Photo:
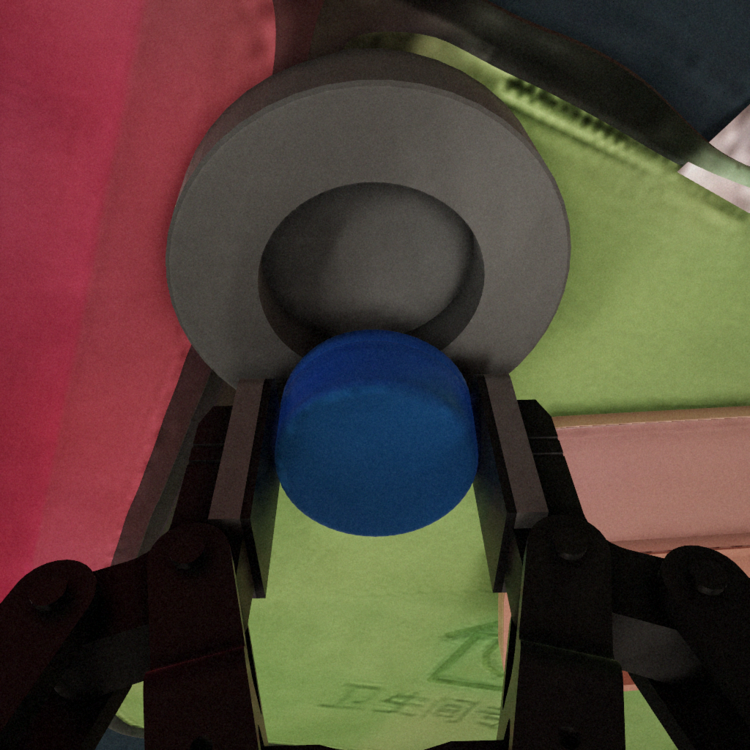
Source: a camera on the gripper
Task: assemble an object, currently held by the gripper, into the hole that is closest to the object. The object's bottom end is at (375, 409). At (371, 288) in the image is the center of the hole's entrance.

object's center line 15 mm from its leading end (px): (376, 454)
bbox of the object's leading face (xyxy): [282, 327, 470, 479]
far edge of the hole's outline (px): (380, 373)
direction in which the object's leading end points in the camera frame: [0.00, -0.55, 0.83]
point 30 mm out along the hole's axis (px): (384, 394)
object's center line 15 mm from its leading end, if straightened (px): (381, 461)
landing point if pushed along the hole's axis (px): (374, 398)
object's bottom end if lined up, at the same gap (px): (372, 298)
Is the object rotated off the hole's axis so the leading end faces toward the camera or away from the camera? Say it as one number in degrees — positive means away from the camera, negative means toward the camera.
8
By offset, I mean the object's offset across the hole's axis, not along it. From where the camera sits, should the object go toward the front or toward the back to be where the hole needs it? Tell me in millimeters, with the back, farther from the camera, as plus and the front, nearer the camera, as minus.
-28.6 mm
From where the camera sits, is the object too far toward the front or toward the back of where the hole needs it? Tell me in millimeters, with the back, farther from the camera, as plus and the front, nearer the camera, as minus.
+28.6 mm
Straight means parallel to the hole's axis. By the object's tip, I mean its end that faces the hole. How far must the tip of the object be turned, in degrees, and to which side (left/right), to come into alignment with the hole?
3 degrees, left
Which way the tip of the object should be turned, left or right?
It should be turned to the left.
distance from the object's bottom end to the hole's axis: 28.7 mm
